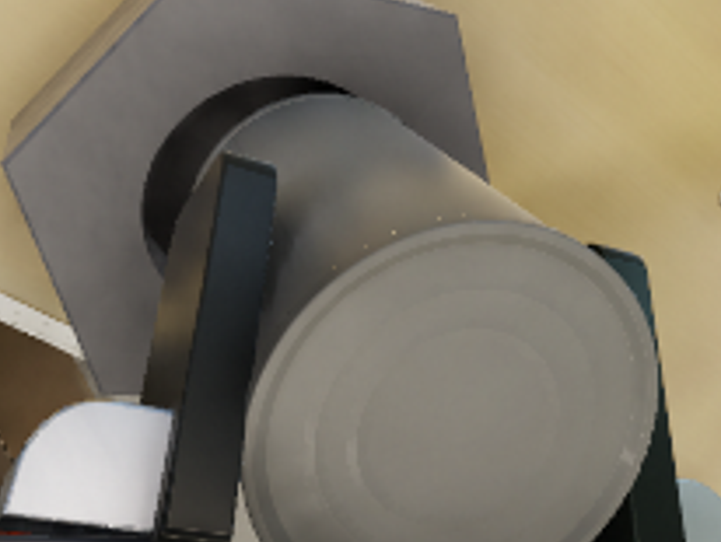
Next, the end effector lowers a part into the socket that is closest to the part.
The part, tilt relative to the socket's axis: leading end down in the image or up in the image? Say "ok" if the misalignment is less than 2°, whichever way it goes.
Down
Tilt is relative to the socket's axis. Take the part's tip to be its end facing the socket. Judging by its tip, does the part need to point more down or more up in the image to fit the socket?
up
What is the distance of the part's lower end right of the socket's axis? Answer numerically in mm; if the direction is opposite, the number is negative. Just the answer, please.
+6
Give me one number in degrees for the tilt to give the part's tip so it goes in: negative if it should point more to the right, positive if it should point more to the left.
+2°
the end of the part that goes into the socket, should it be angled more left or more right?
left
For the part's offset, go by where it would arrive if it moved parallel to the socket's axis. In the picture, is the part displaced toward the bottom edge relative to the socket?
Yes
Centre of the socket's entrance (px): (279, 205)
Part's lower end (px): (317, 219)
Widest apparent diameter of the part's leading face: 260 px
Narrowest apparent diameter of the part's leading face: 237 px
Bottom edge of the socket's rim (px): (281, 323)
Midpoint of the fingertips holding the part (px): (399, 218)
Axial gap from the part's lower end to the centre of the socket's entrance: 4 mm
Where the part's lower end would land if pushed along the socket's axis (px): (312, 211)
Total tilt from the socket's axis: 5°
